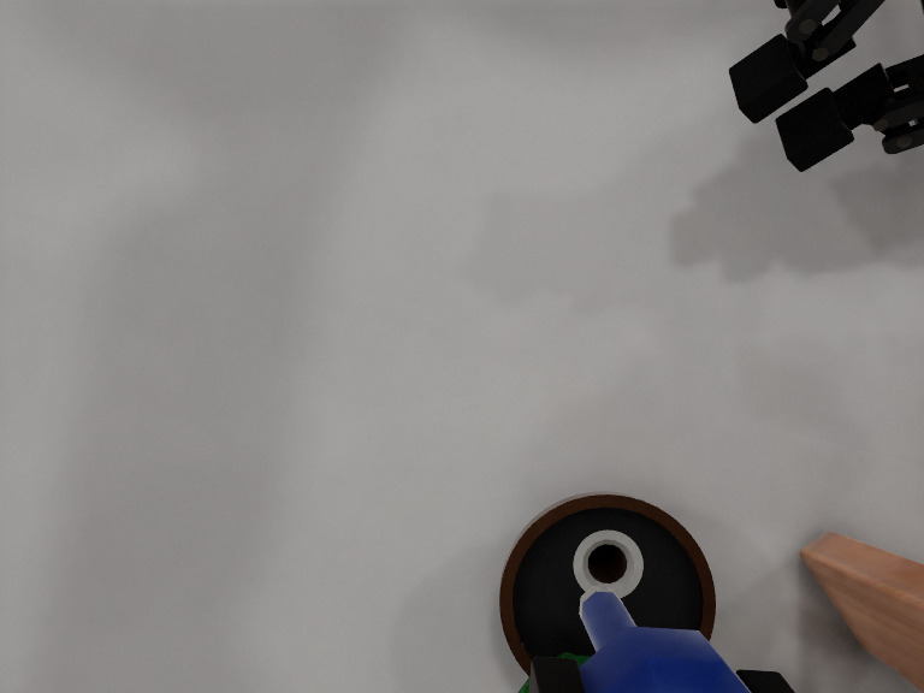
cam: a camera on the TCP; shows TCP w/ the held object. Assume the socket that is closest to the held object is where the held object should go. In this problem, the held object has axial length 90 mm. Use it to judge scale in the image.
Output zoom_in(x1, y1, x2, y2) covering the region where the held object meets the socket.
zoom_in(470, 480, 660, 670)
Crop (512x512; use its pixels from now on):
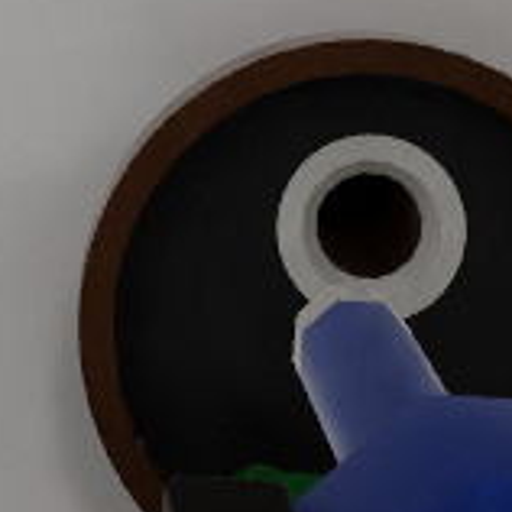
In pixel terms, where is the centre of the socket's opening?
[371, 229]
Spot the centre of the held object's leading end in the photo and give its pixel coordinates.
[344, 332]
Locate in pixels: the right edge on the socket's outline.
[436, 229]
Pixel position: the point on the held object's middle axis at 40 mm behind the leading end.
[426, 490]
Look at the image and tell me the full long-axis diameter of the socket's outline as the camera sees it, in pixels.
131 px
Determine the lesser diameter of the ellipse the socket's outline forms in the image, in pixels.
127 px
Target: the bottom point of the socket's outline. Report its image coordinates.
[371, 295]
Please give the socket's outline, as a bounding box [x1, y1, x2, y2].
[307, 164, 435, 293]
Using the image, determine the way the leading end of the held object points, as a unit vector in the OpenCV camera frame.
[-0.03, -0.06, 1.00]
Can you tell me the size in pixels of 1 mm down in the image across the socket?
8.6
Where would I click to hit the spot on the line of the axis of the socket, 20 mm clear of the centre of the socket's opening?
[390, 260]
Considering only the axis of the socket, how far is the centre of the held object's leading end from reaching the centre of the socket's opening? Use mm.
Hard to tell from nearly end-on: roughly 41 to 76 mm. A side view would settle it.
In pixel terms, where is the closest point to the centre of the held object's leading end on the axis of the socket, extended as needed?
[451, 359]
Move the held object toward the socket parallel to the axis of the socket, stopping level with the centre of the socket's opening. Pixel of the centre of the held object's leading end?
[286, 208]
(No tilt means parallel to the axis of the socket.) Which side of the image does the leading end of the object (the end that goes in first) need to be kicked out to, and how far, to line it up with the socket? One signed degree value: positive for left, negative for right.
-3.7°
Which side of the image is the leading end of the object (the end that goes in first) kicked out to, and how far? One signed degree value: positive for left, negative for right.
3.7°
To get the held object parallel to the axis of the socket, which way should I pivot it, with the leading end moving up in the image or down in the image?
down
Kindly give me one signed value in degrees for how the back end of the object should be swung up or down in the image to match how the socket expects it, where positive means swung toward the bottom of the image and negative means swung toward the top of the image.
-5.8°
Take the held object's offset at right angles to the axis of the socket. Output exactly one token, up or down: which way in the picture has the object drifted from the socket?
up
